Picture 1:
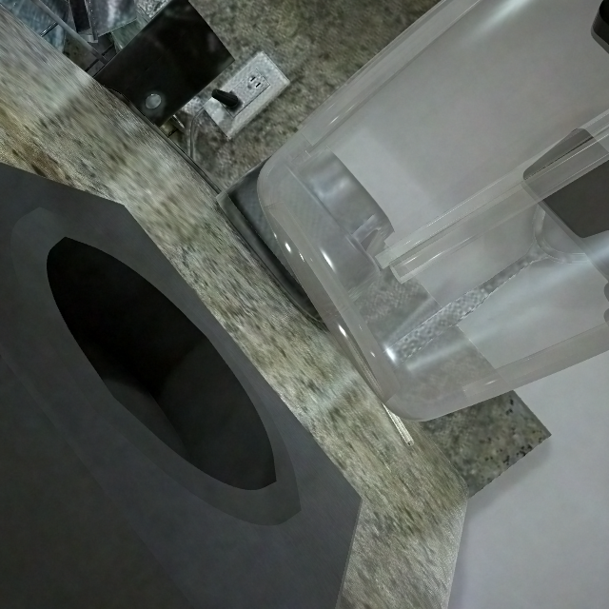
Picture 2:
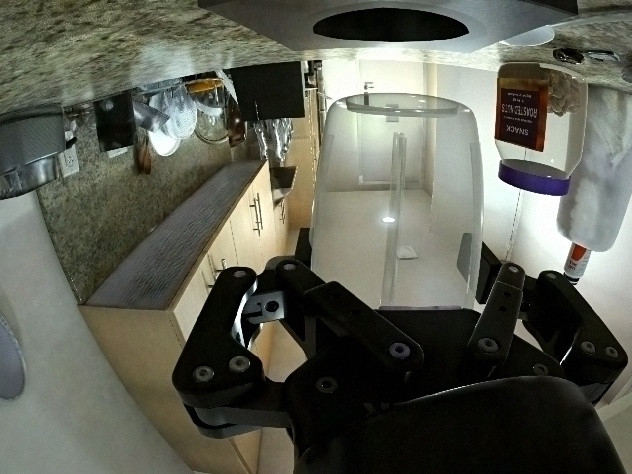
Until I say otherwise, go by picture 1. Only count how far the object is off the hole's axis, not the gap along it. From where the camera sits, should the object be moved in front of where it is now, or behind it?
behind
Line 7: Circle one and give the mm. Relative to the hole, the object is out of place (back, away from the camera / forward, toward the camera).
Forward, toward the camera, 5.4 mm
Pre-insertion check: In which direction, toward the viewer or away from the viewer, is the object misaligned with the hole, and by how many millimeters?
Toward the viewer, 5.4 mm
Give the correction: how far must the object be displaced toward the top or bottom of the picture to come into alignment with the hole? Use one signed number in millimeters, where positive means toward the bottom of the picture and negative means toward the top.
-13.5 mm
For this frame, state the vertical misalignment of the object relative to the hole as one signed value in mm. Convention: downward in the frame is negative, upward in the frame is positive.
-13.5 mm
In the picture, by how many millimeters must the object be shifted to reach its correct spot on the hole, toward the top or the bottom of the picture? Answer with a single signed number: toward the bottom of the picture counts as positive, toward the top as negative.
-13.5 mm
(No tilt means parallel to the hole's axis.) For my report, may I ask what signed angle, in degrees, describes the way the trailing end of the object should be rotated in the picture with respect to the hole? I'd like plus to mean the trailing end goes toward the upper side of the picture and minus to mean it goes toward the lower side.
+9°
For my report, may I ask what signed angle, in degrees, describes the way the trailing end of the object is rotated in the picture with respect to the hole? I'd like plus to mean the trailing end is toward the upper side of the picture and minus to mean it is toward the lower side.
-9°
